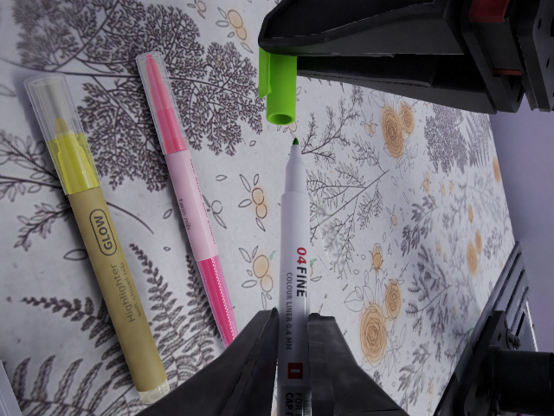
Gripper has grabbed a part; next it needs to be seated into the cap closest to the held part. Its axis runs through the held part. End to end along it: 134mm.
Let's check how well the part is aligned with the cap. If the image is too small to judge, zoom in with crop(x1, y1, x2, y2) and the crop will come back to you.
crop(230, 100, 360, 230)
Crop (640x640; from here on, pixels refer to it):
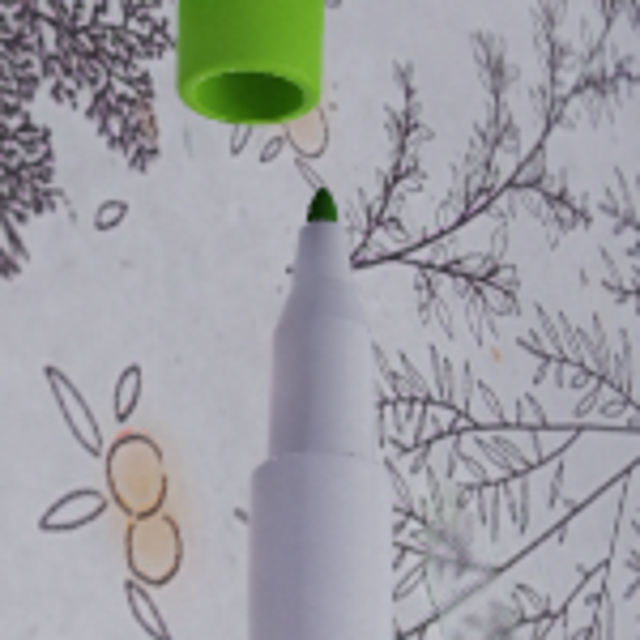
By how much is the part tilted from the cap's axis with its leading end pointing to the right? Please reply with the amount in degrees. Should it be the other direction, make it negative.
0
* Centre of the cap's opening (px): (248, 95)
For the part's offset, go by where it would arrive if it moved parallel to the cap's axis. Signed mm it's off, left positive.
-5.8 mm
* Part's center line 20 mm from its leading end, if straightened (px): (318, 443)
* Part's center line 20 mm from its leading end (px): (320, 432)
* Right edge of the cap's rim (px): (304, 96)
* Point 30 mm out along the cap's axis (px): (239, 475)
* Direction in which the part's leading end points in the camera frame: [0.02, -0.93, 0.35]
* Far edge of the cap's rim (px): (249, 118)
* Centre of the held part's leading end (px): (322, 188)
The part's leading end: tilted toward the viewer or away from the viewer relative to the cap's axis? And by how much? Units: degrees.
7 degrees away
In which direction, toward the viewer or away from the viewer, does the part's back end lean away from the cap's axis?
Toward
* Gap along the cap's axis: 7.4 mm
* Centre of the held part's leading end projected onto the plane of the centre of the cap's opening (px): (324, 97)
